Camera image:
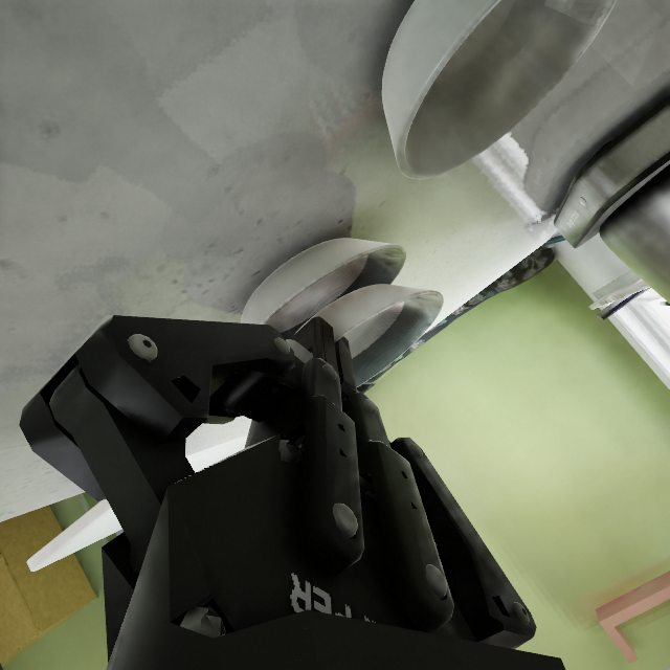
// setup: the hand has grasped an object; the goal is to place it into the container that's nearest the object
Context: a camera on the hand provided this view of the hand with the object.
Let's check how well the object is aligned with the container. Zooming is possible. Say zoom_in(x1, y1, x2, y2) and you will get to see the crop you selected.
zoom_in(160, 140, 510, 490)
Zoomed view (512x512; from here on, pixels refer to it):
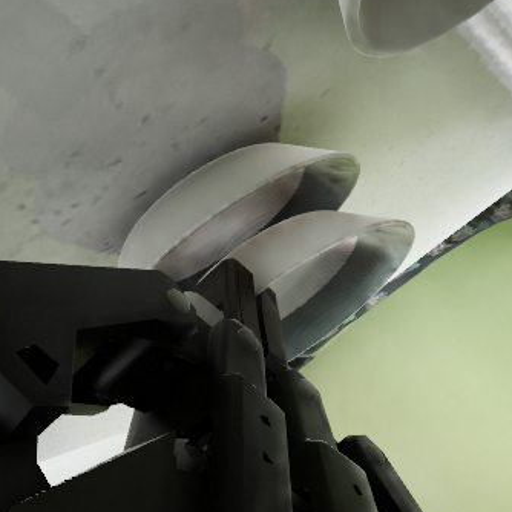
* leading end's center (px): x=255, y=270
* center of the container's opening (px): x=239, y=254
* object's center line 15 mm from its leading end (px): x=283, y=309
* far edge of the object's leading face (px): x=271, y=292
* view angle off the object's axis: 71 degrees
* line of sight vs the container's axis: 75 degrees
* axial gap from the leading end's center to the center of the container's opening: 6.1 mm
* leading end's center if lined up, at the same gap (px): x=250, y=270
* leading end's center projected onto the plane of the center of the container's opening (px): x=244, y=254
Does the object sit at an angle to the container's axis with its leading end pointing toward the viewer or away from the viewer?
away
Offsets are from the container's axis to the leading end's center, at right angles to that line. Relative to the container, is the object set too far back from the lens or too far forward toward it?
Too far back from the lens, 3.8 mm.
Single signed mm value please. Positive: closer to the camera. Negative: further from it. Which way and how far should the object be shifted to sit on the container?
3.8
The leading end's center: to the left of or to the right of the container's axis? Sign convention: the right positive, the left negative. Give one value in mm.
1.2
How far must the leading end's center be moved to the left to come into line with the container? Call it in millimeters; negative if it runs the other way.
1.2
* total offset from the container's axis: 4.0 mm
